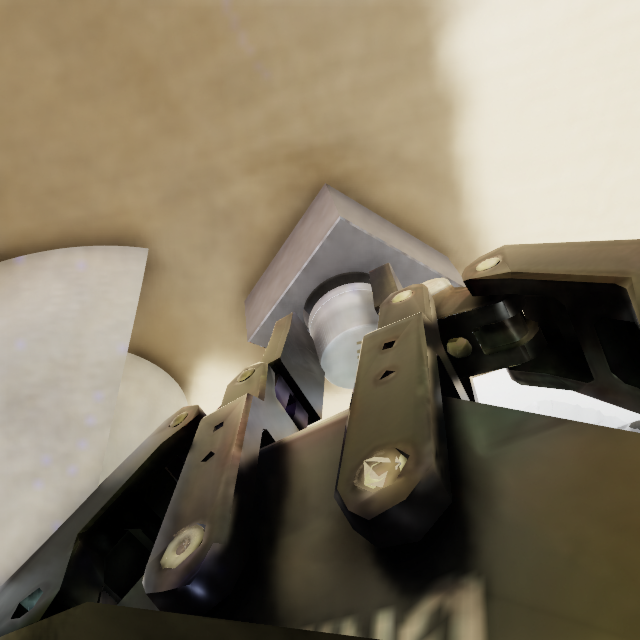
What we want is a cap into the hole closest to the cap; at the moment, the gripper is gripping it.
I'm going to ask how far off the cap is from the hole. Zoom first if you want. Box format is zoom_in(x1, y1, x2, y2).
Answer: zoom_in(240, 220, 420, 400)
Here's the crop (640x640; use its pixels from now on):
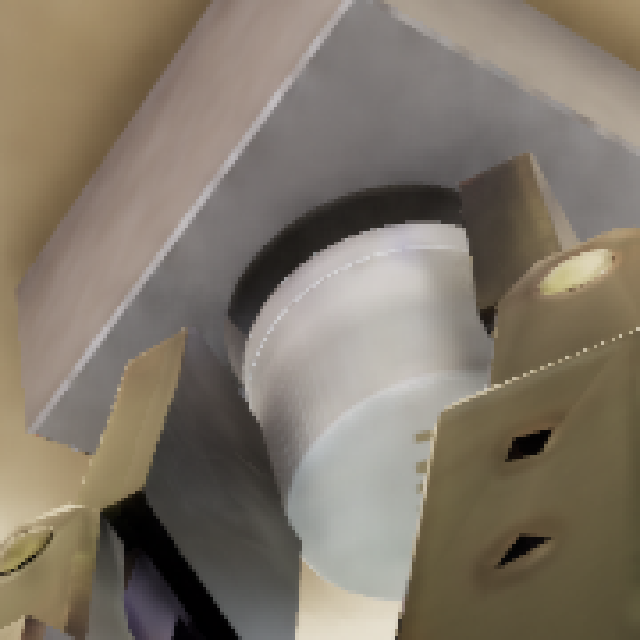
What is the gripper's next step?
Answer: Swing the cap's back end 3° away from the viewer, pivoting on its leading end. Move the cap 1 mm toward the viewer. Then guide it straight in.
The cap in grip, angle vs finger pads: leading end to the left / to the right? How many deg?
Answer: 2° left
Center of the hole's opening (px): (379, 314)
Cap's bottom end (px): (395, 352)
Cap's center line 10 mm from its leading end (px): (416, 413)
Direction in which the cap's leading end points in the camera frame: [-0.15, -0.61, 0.78]
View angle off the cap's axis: 40°
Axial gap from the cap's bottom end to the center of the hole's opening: 5 mm
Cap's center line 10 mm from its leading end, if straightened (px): (418, 417)
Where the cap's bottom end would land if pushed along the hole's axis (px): (383, 320)
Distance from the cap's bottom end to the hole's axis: 1 mm
